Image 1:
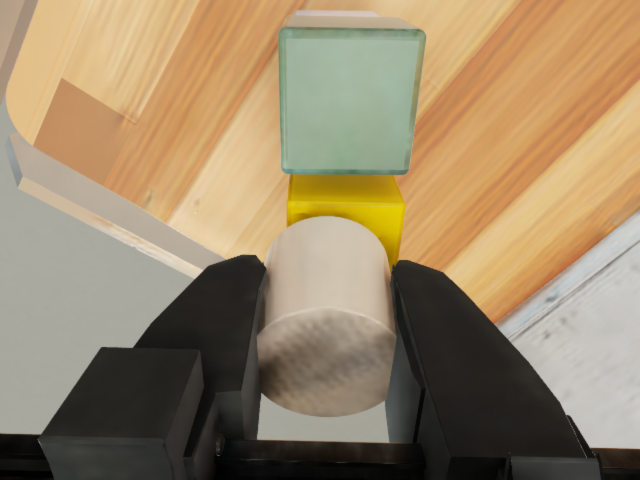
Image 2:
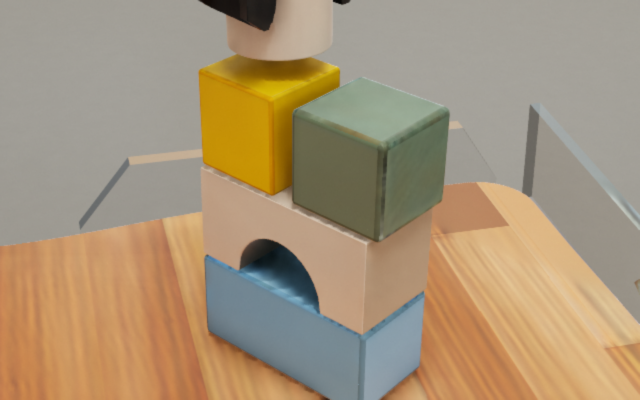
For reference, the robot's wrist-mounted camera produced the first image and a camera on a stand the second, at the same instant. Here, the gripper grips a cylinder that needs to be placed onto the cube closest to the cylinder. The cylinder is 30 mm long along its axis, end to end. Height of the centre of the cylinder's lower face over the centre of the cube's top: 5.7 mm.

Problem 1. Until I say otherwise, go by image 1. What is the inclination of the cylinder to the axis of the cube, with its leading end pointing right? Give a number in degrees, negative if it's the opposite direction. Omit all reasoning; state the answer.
1

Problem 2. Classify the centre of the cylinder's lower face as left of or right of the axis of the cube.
Left

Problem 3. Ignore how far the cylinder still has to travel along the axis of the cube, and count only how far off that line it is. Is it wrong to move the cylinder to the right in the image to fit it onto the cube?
No

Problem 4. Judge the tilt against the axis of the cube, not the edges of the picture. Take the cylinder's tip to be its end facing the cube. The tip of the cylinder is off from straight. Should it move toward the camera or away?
away

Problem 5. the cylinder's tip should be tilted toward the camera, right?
no

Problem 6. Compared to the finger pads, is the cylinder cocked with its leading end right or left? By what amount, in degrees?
0 degrees
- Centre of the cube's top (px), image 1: (343,254)
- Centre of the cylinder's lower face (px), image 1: (326,268)
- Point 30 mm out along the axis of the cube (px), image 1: (351,341)
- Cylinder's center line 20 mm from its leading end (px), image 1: (326,329)
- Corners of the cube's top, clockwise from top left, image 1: (285,201), (408,204), (393,301), (285,299)
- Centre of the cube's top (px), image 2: (269,67)
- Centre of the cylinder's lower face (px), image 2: (279,43)
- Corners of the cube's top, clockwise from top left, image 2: (196,67), (268,39), (342,66), (271,97)
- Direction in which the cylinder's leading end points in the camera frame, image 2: [0.00, 0.89, 0.46]
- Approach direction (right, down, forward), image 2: [-0.02, 0.86, 0.50]
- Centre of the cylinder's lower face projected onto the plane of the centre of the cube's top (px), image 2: (279,62)
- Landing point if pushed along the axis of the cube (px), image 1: (325,254)

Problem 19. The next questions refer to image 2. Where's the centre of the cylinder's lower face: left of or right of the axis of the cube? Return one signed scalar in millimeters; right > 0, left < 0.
2.8

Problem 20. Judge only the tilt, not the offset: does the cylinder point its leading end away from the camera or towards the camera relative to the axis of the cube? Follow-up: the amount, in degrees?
3 degrees towards

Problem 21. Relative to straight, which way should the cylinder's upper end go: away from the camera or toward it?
Its upper end should go toward the camera.
